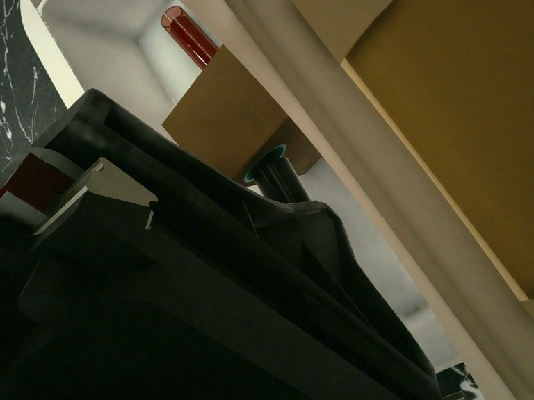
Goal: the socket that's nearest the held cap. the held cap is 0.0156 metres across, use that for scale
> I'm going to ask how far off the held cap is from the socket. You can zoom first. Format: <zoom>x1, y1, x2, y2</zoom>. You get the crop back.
<zoom>210, 140, 310, 240</zoom>
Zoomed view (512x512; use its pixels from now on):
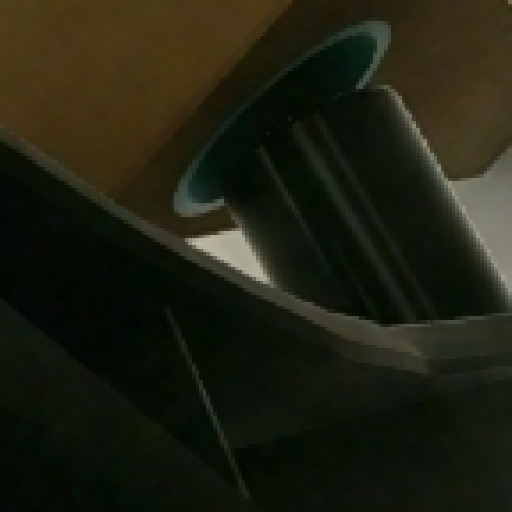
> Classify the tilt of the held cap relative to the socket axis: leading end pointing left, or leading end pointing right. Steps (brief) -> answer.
Leading end at (305, 138)
10 mm back along its center line: (368, 249)
If it were straight, that would be at (389, 234)
The difference has a component of 26.1 px left
At about 13.18 px/mm, that's 26.1 / 13.18 = 2.0 mm
Its tail end leans asin(2.0 / 10) = 12° that way, so its leading end points right
So: Right
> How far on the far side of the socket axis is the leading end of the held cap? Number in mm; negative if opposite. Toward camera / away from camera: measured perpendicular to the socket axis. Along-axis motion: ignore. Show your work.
Leading end at (305, 138), socket at (283, 120)
Gap along the axis ≈ 3.2 mm
Pushed straight in, it lands at (278, 108)
Its miss has a component of 11.2 px closer to the camera
Scale that way ≈ 3.38 px/mm
Offset = 11.2 / 3.38 = 3.3 mm
So: -3.3
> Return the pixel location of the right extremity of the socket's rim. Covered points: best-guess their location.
(375, 37)
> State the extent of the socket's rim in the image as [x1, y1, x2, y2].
[187, 33, 376, 204]
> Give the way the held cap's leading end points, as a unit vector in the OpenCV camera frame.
[-0.48, -0.86, 0.20]
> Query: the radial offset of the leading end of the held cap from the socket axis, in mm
3.3 mm
